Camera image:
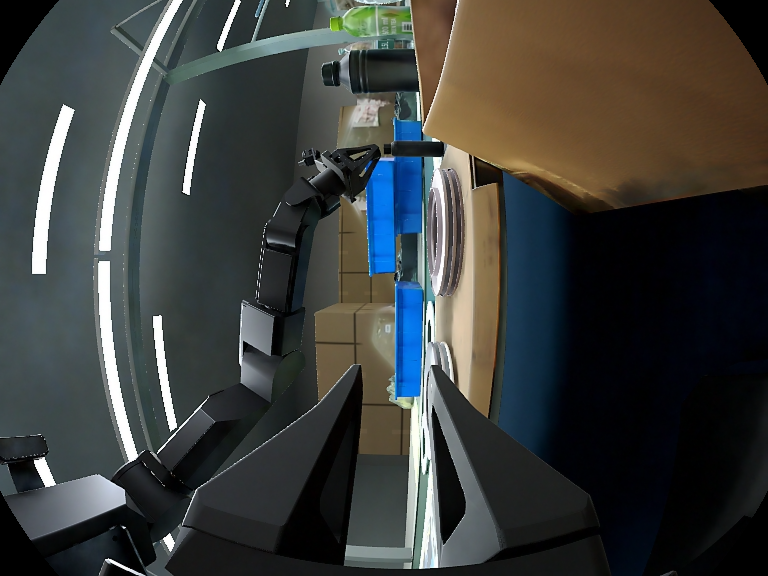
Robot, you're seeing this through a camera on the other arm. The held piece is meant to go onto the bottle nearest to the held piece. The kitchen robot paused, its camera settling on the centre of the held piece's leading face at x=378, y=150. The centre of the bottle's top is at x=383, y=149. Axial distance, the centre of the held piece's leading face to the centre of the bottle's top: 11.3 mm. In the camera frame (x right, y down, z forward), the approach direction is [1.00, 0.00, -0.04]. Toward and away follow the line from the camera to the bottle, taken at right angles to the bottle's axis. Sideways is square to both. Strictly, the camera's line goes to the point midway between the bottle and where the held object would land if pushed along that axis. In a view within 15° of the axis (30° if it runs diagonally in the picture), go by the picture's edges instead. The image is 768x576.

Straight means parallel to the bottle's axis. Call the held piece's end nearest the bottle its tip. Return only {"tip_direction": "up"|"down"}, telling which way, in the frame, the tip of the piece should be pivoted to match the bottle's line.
{"tip_direction": "down"}
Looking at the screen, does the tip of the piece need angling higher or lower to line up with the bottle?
Lower
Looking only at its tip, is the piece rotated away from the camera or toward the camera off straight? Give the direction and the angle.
Away from the camera, 19°
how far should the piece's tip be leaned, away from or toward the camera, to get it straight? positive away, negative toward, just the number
-19°
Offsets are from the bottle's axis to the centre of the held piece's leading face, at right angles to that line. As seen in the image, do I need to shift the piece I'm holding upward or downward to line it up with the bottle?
upward
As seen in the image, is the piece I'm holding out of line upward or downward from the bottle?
downward
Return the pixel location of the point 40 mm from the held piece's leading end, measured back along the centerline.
x=359, y=158
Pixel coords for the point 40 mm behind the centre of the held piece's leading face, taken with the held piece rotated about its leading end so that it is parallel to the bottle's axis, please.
x=357, y=151
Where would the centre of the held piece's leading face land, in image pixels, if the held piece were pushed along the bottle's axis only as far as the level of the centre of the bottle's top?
x=384, y=150
